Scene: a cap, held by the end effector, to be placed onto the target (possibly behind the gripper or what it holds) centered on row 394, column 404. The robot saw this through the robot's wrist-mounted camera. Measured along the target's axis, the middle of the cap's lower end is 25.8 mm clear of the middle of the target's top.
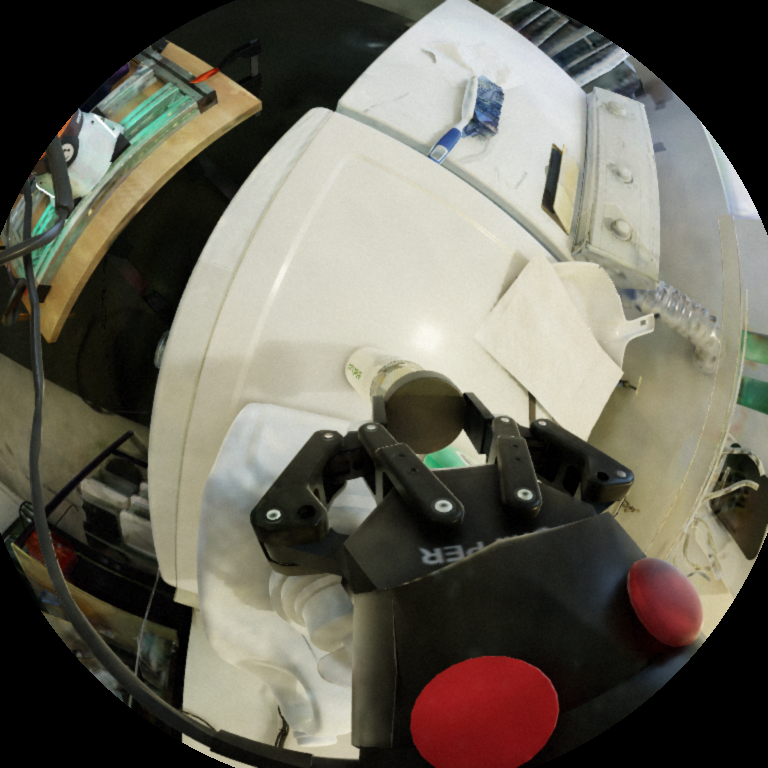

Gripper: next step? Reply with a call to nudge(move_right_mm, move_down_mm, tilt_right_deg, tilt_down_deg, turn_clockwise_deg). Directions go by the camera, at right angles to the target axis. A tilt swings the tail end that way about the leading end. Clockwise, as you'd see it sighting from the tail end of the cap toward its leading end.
nudge(-1.4, -3.0, 13, -6, 0)
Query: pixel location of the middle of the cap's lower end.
(422, 409)
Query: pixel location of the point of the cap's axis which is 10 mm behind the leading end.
(425, 416)
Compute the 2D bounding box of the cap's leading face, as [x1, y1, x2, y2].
[380, 369, 461, 444]
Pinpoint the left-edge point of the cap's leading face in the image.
(380, 409)
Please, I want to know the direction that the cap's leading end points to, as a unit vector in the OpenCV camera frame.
[-0.08, -0.33, 0.94]
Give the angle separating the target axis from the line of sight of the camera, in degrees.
27°
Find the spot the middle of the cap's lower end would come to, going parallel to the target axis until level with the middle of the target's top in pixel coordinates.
(406, 398)
